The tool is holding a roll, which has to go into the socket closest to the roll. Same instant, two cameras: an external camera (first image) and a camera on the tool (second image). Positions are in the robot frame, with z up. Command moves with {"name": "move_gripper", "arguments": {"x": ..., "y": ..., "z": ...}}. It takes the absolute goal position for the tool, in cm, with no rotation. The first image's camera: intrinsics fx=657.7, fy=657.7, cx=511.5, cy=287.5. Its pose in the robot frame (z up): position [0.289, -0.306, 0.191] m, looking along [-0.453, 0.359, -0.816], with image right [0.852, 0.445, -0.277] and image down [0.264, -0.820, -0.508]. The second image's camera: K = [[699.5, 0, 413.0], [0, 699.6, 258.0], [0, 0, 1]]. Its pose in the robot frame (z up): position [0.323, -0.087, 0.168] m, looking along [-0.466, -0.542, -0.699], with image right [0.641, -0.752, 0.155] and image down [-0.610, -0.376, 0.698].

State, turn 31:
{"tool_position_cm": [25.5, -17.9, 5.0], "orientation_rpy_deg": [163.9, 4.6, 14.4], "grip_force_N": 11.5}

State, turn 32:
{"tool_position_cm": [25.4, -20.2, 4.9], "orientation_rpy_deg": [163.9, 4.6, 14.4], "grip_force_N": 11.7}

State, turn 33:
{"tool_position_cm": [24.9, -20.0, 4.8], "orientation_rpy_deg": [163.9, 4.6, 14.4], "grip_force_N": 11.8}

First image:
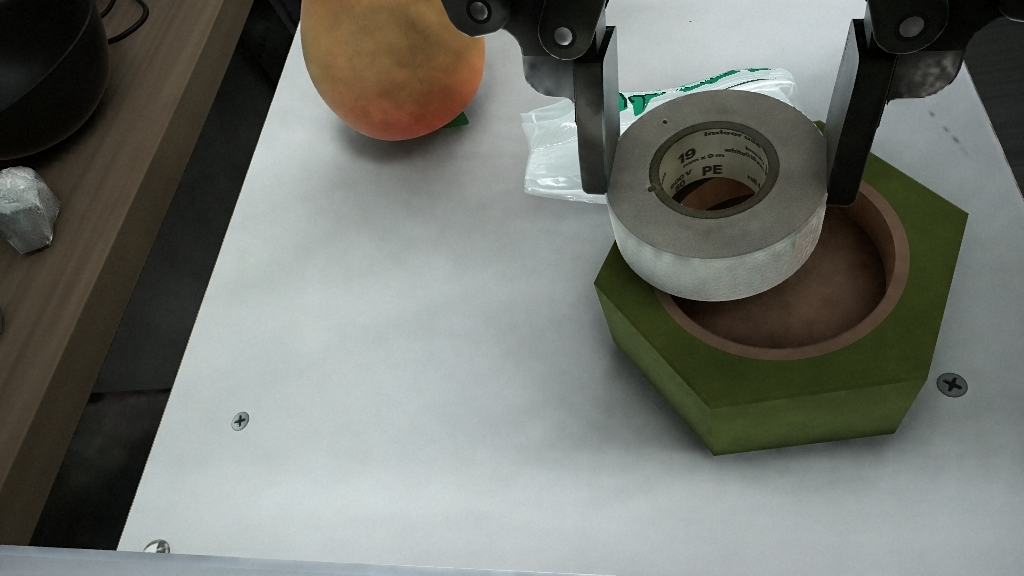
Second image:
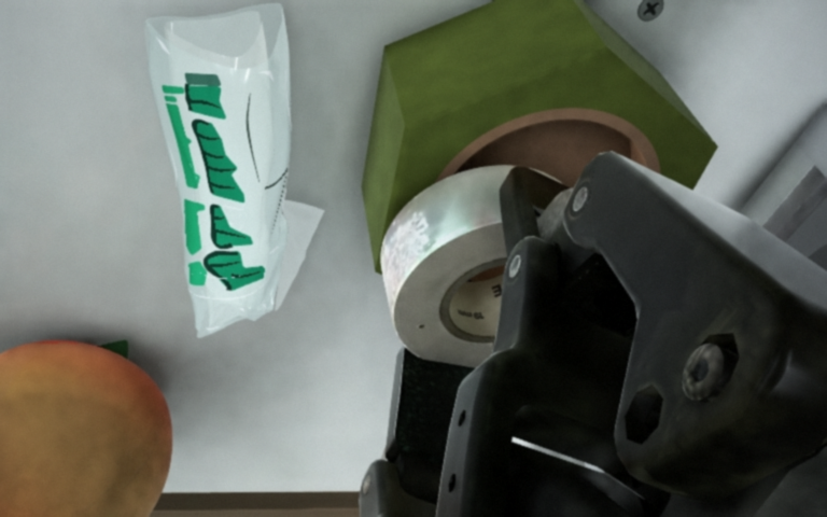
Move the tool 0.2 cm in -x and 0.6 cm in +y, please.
{"name": "move_gripper", "arguments": {"x": 24.7, "y": -19.4, "z": 4.8}}

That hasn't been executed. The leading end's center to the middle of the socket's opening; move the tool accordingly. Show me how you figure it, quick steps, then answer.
Now at [24.9, -20.0, 4.8]
Move by [1.7, -0.6, -0.1]
x: 24.9 + 1.7 = 26.6
y: -20.0 - 0.6 = -20.6
z: 4.8 - 0.1 = 4.7
Answer: {"name": "move_gripper", "arguments": {"x": 26.6, "y": -20.6, "z": 4.7}}

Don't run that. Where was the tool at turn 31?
[25.5, -17.9, 5.0]

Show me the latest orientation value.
[163.9, 4.6, 14.4]
